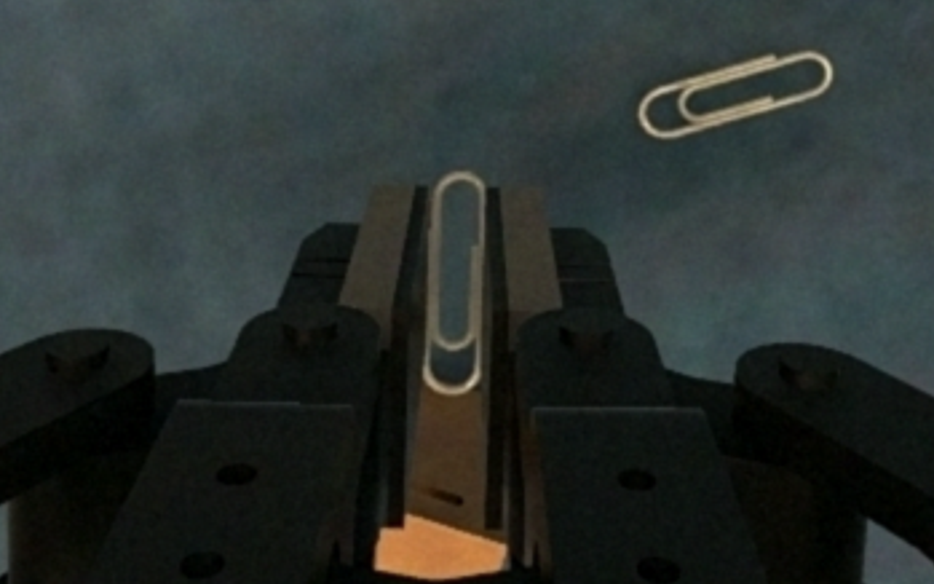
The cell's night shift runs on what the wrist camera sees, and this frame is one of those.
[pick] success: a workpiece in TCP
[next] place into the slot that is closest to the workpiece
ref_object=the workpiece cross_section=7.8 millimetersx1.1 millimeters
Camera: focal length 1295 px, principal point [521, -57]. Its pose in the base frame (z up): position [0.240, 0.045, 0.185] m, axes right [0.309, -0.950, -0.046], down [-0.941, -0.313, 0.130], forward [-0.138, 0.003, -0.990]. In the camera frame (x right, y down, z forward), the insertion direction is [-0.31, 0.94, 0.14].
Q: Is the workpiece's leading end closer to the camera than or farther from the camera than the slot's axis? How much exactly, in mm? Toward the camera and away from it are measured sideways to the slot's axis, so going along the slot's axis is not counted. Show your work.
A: Leading end at [451, 394], slot at [431, 491]
Gap along the axis ≈ 16.1 mm
Pushed straight in, it lands at [412, 510]
Its miss has a component of 23.5 px closer to the camera
Scale that way ≈ 4.47 px/mm
Offset = 23.5 / 4.47 = 5.3 mm
Answer: 5.3 mm closer
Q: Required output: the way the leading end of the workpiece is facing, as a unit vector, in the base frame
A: [-0.96, -0.27, -0.04]
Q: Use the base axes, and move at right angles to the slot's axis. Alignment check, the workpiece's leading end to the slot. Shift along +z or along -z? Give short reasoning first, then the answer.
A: Move right ≈ 1.5 mm, along [0.00, -1.00, 0.06]
Move farther from the camera ≈ 5.3 mm, along [0.00, -0.06, -1.00]
z: 1.5 × 0.06 + 5.3 × -1.0 = -5.2 mm
Answer: -z
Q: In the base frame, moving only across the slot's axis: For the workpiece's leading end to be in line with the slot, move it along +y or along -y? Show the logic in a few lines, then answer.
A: Move right ≈ 1.5 mm, along [0.00, -1.00, 0.06]
Move farther from the camera ≈ 5.3 mm, along [0.00, -0.06, -1.00]
y: 1.5 × -1.0 + 5.3 × -0.06 = -1.8 mm
Answer: -y
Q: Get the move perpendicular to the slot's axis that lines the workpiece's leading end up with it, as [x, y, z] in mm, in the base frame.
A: [0.0, -1.8, -5.2]
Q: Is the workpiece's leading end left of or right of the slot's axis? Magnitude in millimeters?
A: 1.5 mm left
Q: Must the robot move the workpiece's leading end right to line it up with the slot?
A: Yes
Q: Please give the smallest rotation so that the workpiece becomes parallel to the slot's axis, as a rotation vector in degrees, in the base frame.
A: [0, 2, -16]
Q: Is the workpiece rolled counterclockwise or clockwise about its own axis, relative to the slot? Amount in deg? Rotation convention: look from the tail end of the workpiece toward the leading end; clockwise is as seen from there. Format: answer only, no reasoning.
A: 4° counterclockwise
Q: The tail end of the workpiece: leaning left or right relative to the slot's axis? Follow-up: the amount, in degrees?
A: 16° left
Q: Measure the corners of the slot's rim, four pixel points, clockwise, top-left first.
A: [399, 476], [464, 497], [463, 507], [397, 486]
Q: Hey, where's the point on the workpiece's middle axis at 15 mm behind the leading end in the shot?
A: [454, 279]
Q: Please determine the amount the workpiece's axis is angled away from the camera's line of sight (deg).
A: 61
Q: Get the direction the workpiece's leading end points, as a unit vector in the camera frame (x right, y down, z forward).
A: [-0.04, 0.98, 0.17]
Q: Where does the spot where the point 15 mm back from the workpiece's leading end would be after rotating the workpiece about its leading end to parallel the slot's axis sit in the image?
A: [488, 284]
